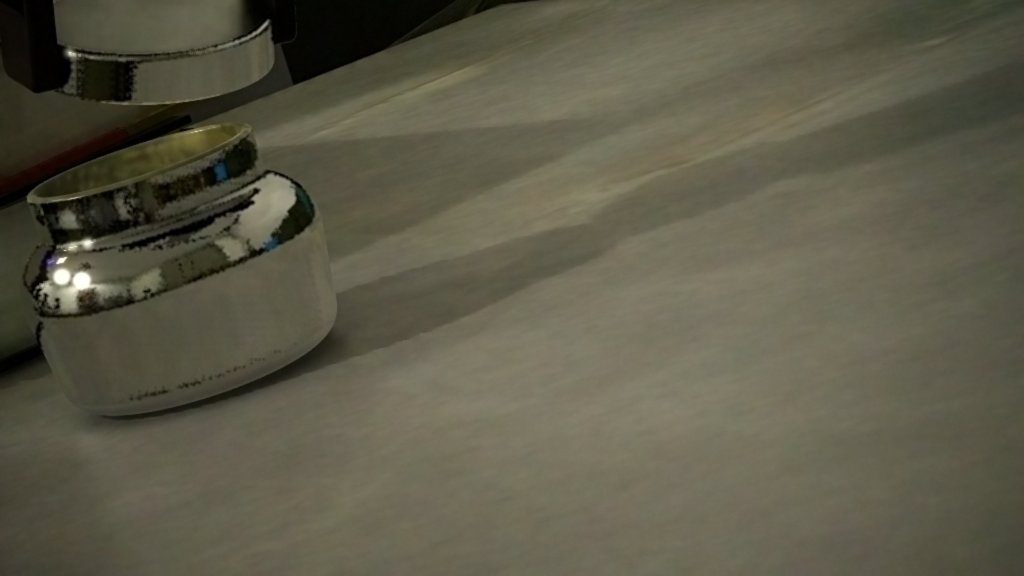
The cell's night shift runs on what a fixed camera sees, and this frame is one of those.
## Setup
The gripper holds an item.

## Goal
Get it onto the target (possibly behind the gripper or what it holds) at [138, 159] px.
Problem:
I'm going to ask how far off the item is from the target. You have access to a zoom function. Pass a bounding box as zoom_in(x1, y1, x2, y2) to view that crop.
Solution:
zoom_in(0, 0, 520, 520)
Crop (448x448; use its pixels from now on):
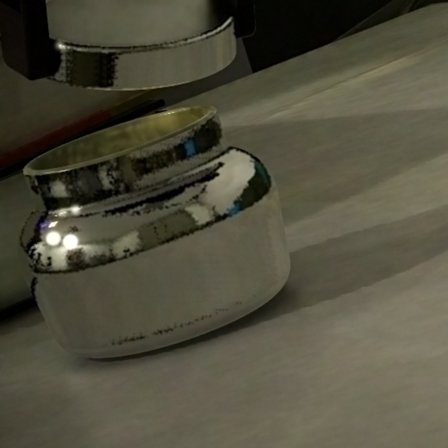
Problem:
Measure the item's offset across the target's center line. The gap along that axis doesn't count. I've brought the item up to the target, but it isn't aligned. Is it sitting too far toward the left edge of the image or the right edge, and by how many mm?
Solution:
The right edge, 11.9 mm
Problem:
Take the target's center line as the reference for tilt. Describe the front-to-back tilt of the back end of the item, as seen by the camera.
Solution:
Leaning toward the camera
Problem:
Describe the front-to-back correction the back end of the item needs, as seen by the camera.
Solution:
Leaning away from the camera
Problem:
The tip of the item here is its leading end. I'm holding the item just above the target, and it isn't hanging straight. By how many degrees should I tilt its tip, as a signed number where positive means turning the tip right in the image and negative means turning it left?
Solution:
14°
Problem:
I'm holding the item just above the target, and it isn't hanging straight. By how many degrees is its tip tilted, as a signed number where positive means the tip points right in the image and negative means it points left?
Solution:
-14°
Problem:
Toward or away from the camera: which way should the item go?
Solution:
Toward the camera
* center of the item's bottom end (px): (133, 55)
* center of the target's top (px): (119, 137)
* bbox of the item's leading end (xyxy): [28, 22, 236, 90]
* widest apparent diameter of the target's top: 202 px
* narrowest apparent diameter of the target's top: 28 px
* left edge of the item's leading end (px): (29, 63)
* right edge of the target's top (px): (216, 106)
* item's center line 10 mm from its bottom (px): (131, 24)
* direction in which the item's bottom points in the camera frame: [0.00, 0.92, 0.40]
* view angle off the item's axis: 71 degrees
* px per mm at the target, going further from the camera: 0.5
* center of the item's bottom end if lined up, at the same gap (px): (97, 71)
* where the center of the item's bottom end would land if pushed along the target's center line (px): (154, 119)
